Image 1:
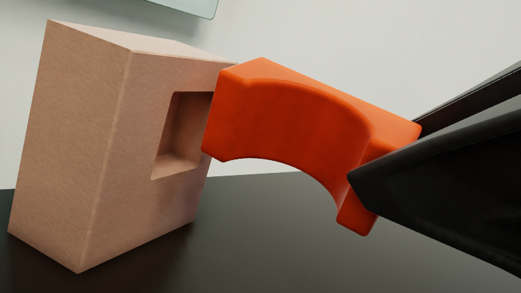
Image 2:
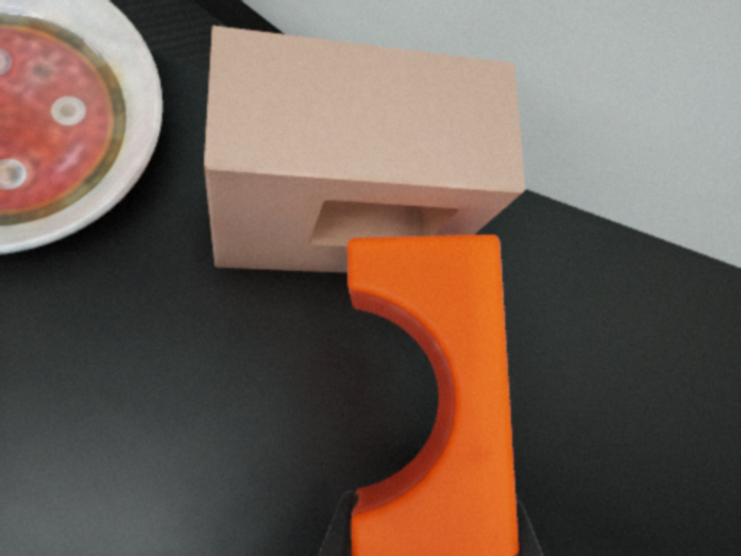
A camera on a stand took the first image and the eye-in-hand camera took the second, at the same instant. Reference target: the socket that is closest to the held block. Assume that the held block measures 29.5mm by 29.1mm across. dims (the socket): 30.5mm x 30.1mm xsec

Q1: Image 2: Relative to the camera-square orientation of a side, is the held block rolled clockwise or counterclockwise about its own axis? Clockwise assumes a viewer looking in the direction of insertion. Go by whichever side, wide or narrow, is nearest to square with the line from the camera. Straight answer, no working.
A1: clockwise

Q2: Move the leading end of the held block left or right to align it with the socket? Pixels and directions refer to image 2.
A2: left

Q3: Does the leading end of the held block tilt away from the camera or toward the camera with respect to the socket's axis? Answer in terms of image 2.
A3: toward

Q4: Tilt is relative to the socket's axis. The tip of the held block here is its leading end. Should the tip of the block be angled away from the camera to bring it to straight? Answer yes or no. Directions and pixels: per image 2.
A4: yes

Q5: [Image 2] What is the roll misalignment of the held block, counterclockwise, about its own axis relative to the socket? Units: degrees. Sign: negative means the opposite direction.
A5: 12

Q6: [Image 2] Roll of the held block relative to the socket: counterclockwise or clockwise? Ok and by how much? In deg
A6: 12° counterclockwise

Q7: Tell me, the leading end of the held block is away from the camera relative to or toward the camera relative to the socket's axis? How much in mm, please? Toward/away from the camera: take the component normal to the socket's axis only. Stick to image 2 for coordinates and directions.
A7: 13.2 mm toward

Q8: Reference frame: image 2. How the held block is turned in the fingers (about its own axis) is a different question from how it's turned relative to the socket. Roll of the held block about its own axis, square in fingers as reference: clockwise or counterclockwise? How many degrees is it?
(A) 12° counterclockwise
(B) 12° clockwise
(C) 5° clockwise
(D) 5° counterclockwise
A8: C
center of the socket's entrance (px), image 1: (186, 133)
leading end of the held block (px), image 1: (230, 101)
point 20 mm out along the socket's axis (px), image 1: (235, 154)
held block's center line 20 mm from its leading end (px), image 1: (281, 125)
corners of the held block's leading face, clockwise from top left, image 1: (218, 68), (261, 54), (240, 127), (197, 151)
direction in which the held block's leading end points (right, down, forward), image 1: [-0.85, -0.43, 0.30]
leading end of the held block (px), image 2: (417, 251)
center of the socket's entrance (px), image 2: (378, 227)
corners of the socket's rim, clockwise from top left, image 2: (324, 199), (460, 208), (420, 250), (307, 244)
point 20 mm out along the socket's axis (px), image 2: (379, 310)
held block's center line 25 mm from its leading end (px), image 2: (422, 370)
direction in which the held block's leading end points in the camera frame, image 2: [-0.02, -0.98, 0.18]
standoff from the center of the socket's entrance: 10.3 mm
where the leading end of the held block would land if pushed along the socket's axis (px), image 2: (416, 206)
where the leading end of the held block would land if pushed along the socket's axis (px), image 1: (205, 91)
